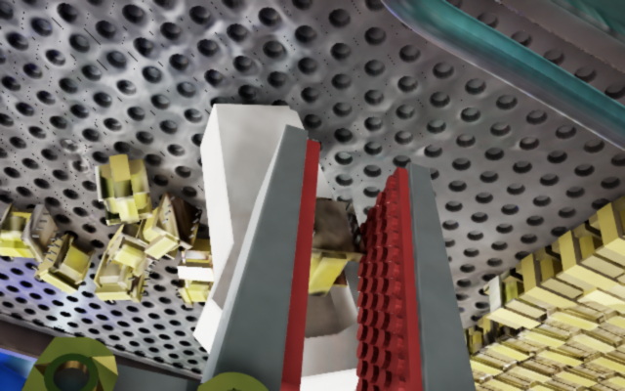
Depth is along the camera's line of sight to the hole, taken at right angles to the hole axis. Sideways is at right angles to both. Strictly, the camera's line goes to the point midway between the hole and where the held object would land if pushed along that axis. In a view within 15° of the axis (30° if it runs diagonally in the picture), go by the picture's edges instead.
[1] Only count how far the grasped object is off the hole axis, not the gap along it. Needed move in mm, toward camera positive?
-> 2.9 mm

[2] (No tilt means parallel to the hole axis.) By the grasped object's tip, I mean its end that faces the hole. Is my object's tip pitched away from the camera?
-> No.

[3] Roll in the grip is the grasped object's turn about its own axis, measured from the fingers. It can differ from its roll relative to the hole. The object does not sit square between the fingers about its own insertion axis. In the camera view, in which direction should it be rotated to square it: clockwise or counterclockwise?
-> Clockwise

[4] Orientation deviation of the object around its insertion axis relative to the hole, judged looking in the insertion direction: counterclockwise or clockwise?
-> clockwise

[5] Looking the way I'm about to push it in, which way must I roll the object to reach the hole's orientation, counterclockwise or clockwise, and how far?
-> Counterclockwise, 10°.

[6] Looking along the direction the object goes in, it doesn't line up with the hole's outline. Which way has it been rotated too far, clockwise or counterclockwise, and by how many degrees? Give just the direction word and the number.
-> clockwise 10

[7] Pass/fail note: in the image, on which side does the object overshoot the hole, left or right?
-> Left

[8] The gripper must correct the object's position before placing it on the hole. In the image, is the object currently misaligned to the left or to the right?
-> To the left

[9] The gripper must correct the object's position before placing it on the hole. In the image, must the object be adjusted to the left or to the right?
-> To the right
